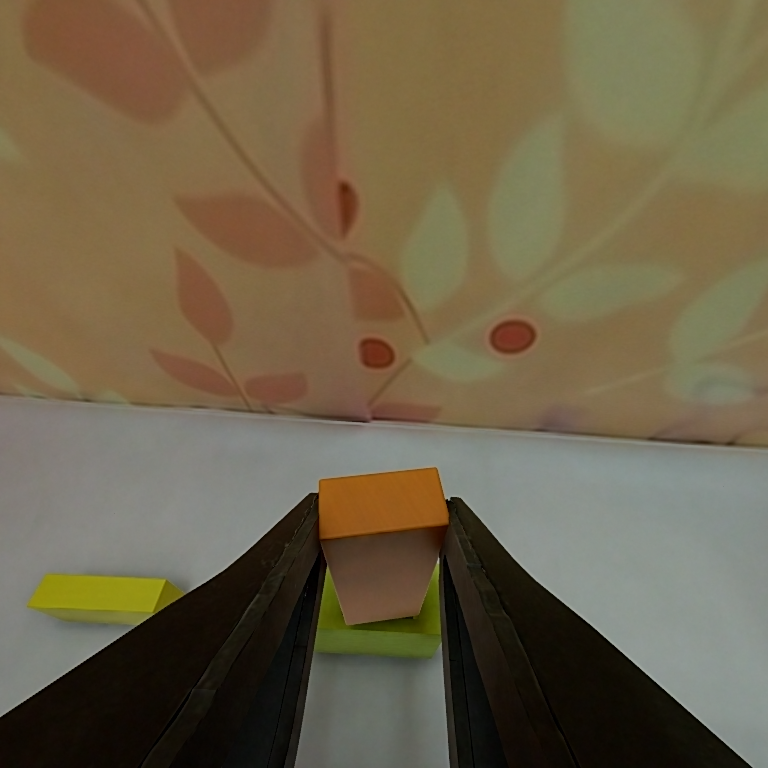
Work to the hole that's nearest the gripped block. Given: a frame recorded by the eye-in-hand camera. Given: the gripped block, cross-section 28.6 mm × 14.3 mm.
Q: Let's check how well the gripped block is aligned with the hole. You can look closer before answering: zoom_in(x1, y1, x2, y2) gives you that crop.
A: zoom_in(270, 460, 480, 670)
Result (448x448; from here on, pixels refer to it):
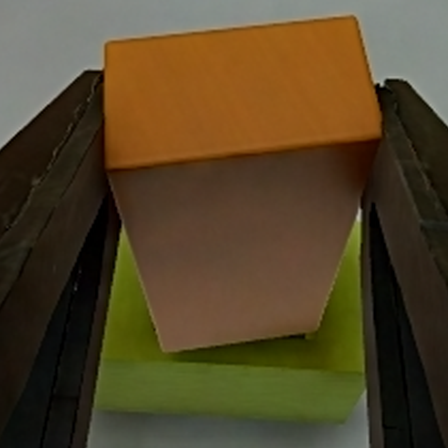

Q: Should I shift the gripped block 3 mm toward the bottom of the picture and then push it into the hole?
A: No. That move goes the wrong way. Turn the gripped block 10° clockwise, as seen from its back end. Move the gripped block 3 mm toward the top of the picture. Then guide it straight in.

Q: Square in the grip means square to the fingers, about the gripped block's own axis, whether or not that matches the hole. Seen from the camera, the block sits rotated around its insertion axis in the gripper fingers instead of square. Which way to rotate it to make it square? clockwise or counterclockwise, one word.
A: clockwise

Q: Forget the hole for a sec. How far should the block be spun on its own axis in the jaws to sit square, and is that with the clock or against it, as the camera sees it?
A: 10 degrees with the clock
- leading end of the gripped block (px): [236, 298]
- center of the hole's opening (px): [237, 286]
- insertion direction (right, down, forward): [-0.01, 0.69, 0.72]
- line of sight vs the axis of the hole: 14°

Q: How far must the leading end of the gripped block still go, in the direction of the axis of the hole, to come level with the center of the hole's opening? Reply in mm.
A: Can't tell exactly from nearly end-on: probably 0 to 6 mm. A look from the side would help.
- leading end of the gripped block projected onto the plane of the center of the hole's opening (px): [236, 302]
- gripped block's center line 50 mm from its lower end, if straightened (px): [236, 202]
